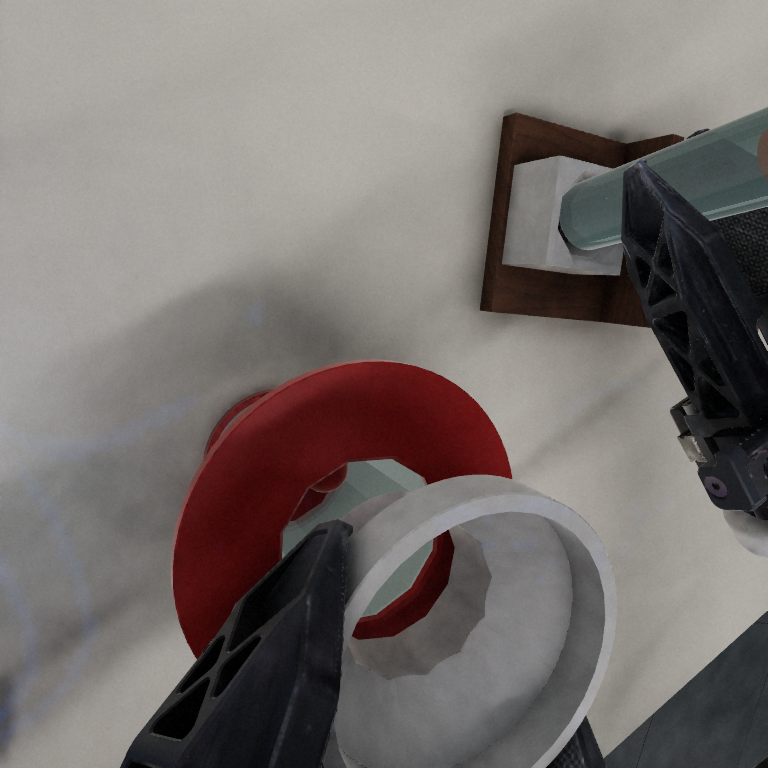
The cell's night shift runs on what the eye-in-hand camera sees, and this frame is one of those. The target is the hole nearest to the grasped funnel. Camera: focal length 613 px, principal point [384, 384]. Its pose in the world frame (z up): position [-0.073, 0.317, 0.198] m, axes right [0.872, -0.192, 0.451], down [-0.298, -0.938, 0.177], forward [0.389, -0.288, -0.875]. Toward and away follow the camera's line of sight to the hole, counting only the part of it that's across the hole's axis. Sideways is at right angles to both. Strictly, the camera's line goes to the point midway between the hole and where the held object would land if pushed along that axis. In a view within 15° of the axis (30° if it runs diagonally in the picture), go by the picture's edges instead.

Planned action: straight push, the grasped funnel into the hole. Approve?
No. Move the grasped funnel 3.7 mm to the near side. Then push it straight in.
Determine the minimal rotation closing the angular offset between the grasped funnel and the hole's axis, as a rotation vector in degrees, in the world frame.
[1, 1, 0]
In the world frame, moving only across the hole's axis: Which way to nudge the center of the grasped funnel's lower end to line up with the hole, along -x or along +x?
-x
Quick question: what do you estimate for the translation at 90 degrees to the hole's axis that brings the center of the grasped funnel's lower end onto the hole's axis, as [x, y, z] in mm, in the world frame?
[-1.5, 3.4, 0.0]
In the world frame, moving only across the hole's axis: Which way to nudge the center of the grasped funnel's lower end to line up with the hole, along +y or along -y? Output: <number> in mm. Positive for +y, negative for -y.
3.4
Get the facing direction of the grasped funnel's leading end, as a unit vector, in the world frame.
[0.02, -0.01, -1.00]
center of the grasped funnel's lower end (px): [388, 568]
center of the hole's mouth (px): [366, 545]
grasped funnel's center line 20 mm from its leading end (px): [431, 611]
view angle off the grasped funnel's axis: 37 deg
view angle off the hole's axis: 36 deg
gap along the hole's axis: 7.5 mm
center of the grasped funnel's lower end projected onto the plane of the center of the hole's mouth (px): [374, 555]
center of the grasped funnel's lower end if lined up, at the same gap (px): [380, 558]
